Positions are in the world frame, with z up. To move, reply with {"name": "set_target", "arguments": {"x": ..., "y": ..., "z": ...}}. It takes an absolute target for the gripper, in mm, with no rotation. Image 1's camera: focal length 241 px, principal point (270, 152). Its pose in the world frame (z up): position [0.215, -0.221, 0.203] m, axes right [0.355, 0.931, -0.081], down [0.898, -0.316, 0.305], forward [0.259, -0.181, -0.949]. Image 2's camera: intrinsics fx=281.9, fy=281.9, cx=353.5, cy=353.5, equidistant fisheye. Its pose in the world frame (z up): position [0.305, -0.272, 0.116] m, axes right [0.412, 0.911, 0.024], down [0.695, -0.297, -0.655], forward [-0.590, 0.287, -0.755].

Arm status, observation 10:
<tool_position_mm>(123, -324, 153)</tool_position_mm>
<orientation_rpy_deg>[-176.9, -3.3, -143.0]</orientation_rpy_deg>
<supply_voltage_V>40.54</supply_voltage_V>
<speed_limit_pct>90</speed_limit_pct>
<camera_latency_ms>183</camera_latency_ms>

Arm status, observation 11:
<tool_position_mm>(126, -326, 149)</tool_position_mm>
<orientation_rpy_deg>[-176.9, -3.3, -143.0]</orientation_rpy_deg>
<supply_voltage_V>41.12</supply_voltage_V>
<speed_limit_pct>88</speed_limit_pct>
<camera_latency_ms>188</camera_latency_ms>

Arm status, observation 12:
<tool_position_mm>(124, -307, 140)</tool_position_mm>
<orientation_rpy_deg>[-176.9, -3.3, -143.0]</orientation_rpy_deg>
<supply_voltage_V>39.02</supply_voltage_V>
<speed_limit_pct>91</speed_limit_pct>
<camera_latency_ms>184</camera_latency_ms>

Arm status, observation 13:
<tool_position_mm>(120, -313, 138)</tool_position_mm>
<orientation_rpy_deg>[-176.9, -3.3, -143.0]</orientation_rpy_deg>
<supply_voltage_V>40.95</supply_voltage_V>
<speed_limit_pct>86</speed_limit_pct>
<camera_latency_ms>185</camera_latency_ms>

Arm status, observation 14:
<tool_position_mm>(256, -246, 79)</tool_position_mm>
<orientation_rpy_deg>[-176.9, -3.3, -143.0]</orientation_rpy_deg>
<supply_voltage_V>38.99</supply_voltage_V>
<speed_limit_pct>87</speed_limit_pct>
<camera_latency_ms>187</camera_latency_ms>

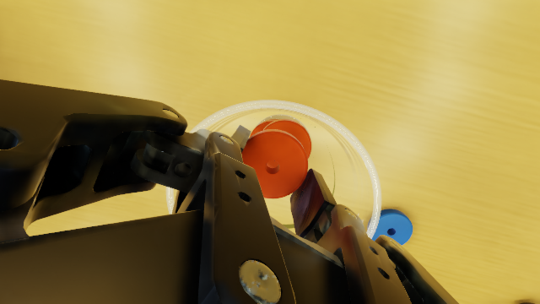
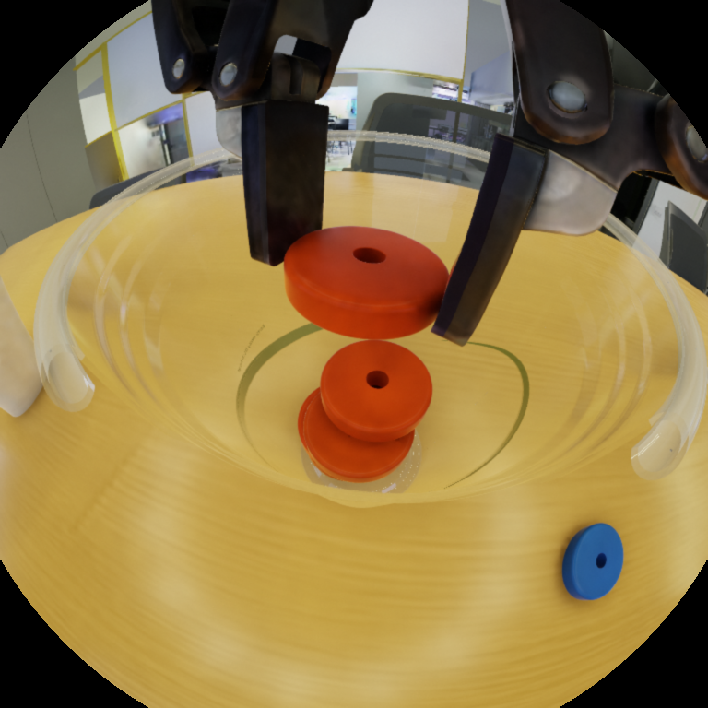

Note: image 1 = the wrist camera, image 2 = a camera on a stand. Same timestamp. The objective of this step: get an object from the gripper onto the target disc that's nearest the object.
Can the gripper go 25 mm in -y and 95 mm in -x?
{"name": "set_target", "arguments": {"x": 161, "y": -271, "z": 79}}

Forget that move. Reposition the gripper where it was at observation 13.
{"name": "set_target", "arguments": {"x": 120, "y": -313, "z": 138}}

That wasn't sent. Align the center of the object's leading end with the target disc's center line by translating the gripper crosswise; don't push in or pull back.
{"name": "set_target", "arguments": {"x": 260, "y": -241, "z": 79}}
